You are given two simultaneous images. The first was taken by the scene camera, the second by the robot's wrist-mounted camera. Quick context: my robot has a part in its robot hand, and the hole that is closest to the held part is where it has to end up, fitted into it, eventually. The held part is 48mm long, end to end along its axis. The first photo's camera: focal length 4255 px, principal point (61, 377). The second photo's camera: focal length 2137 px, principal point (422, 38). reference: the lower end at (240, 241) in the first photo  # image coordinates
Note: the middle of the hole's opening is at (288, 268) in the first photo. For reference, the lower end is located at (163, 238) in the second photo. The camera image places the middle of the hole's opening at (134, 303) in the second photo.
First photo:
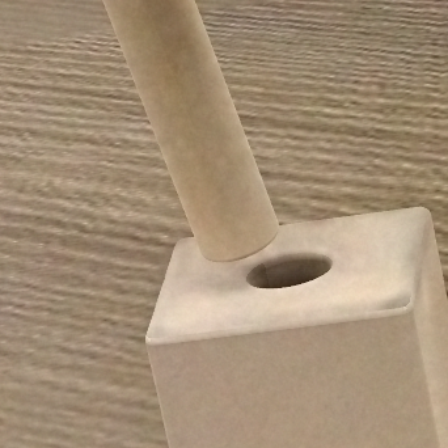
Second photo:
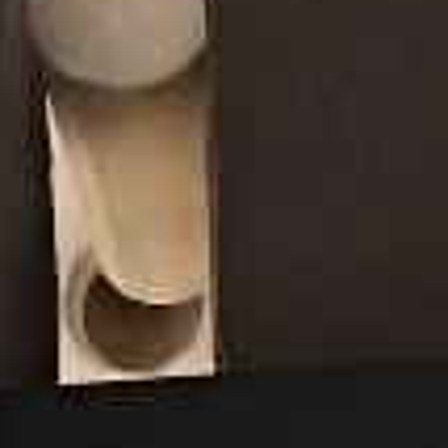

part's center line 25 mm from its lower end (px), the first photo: (168, 50)
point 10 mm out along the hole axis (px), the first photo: (271, 187)
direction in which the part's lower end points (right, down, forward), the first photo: [0.34, 0.82, 0.47]
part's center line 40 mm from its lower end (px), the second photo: (129, 47)
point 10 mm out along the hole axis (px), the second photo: (130, 296)
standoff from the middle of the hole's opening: 4.6 mm
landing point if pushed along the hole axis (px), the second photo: (164, 243)
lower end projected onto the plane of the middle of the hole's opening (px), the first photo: (249, 278)
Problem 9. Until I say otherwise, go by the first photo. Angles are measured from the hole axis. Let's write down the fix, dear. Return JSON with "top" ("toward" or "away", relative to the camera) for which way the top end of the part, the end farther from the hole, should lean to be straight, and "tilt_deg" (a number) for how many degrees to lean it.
{"top": "away", "tilt_deg": 6}
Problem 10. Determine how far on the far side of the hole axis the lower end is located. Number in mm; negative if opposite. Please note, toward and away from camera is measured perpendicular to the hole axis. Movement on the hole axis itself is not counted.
-0.3
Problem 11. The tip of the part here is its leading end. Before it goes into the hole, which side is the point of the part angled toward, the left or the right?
It's angled toward the right.
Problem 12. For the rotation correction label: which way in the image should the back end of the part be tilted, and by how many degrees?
Right, 8°
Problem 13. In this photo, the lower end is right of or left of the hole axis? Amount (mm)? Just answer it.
left, 4.6 mm
